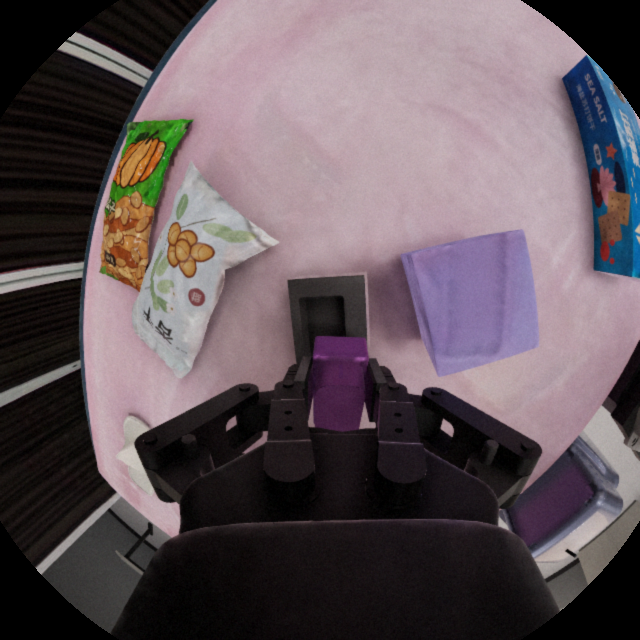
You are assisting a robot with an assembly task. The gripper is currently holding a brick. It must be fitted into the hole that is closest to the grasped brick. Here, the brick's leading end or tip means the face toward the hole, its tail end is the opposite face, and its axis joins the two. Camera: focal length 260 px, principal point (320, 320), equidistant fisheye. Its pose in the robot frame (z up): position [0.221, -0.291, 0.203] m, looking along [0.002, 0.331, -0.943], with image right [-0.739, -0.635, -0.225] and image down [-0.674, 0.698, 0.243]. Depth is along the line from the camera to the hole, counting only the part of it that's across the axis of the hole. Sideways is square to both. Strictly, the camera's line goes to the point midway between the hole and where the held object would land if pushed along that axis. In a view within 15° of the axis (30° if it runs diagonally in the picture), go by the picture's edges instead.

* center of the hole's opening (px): (324, 341)
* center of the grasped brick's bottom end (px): (337, 375)
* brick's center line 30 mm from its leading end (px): (337, 411)
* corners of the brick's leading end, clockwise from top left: (315, 335), (366, 337), (355, 406), (315, 405)
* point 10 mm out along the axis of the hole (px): (321, 346)
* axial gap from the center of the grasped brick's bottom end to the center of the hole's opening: 17.5 mm
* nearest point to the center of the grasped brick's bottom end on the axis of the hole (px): (318, 350)
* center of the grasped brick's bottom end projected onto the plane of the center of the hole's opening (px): (341, 365)

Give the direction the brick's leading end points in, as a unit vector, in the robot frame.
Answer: [0.31, -0.11, -0.94]

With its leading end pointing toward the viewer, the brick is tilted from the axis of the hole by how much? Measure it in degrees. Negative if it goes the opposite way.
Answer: 12

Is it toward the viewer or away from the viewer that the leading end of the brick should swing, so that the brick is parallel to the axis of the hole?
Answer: away

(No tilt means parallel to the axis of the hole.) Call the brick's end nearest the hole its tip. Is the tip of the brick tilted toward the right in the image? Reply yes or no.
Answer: no

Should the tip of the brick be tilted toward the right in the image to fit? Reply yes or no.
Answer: yes

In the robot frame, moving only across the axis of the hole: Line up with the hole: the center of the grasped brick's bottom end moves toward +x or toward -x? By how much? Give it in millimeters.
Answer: +x, 20.8 mm

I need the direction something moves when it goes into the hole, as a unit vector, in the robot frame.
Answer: [0.00, 0.00, -1.00]

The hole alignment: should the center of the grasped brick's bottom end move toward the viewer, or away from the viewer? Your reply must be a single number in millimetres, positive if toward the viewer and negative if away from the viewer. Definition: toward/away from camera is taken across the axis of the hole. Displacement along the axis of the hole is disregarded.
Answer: 10.3

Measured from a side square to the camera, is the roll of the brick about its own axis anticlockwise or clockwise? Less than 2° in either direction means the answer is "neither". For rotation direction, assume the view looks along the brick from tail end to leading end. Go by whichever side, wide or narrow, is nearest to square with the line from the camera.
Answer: clockwise

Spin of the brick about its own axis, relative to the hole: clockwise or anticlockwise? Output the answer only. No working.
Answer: clockwise
